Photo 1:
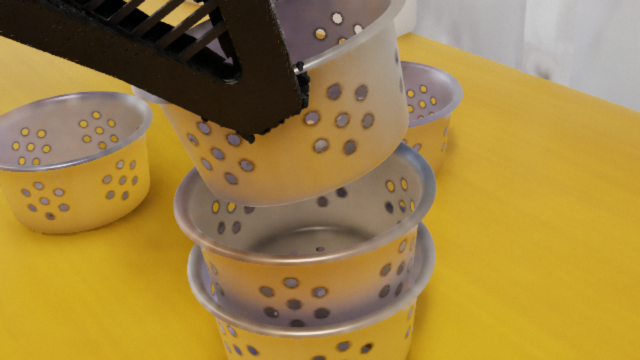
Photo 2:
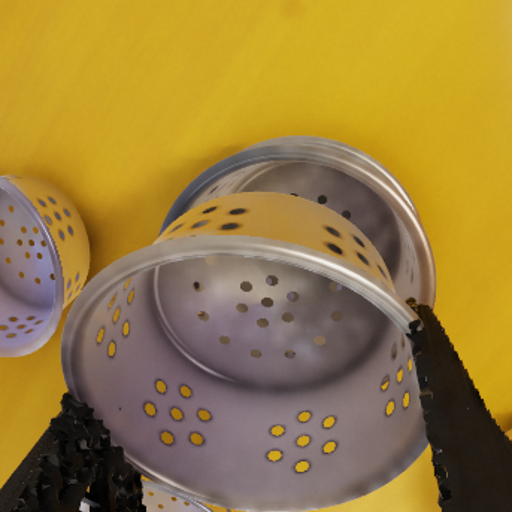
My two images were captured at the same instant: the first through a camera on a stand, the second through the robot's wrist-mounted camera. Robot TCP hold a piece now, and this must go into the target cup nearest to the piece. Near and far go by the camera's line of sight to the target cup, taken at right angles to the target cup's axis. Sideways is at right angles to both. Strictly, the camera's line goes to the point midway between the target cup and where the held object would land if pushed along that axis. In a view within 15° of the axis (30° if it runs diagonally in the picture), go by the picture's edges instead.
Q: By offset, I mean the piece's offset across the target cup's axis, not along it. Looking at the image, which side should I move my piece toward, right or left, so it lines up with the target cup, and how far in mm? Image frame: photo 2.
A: Right, 4.0 mm
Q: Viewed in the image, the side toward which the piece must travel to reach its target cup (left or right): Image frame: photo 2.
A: Right
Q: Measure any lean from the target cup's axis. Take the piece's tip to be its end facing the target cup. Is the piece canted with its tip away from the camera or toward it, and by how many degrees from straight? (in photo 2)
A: Tip toward the camera, 11°
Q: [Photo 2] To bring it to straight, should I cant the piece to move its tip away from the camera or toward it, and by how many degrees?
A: Tip away from the camera, 11°
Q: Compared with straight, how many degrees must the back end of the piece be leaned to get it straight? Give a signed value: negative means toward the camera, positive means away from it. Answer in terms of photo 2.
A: -11°
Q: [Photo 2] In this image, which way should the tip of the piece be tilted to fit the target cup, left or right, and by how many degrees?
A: Right, 8 degrees
